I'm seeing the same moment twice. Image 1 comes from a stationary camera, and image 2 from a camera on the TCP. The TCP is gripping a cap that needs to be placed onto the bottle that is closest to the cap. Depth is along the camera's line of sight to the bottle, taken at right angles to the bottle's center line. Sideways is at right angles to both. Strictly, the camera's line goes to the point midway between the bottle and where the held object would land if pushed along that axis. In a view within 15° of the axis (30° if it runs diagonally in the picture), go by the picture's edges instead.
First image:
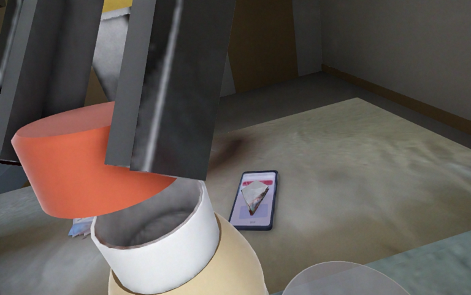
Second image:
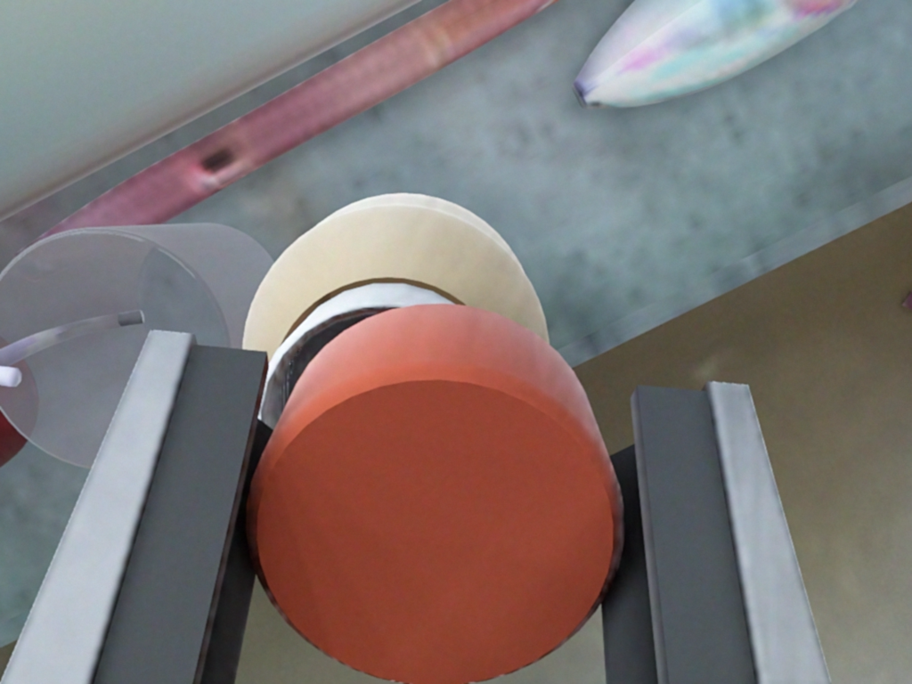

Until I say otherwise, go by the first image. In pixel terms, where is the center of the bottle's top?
(150, 203)
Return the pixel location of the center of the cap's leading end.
(118, 177)
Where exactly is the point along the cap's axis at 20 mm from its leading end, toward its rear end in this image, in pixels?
(97, 113)
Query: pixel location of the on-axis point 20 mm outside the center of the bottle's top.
(124, 149)
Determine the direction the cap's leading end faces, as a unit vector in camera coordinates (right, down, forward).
[0.13, 0.92, 0.37]
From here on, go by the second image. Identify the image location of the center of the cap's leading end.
(439, 453)
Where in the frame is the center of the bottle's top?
(383, 427)
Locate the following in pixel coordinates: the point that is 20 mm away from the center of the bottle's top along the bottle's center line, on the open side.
(373, 479)
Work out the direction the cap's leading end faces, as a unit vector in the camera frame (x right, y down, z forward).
[0.00, -0.34, 0.94]
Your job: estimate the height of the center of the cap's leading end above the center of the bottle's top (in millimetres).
9.9 mm
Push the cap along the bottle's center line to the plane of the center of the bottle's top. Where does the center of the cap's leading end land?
(438, 430)
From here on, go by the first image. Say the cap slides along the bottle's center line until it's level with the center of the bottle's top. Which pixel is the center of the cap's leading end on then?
(130, 202)
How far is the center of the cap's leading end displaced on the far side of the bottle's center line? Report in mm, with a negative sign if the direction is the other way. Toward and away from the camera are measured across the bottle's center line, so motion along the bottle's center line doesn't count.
6.0
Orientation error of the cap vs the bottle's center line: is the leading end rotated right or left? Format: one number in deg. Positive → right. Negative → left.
-8
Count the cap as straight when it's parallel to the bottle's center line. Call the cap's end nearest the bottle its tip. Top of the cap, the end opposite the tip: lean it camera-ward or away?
Camera-ward
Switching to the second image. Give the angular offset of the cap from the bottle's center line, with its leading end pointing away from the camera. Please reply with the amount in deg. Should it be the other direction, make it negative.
-9
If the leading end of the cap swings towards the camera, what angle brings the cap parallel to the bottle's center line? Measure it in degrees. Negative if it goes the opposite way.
-9
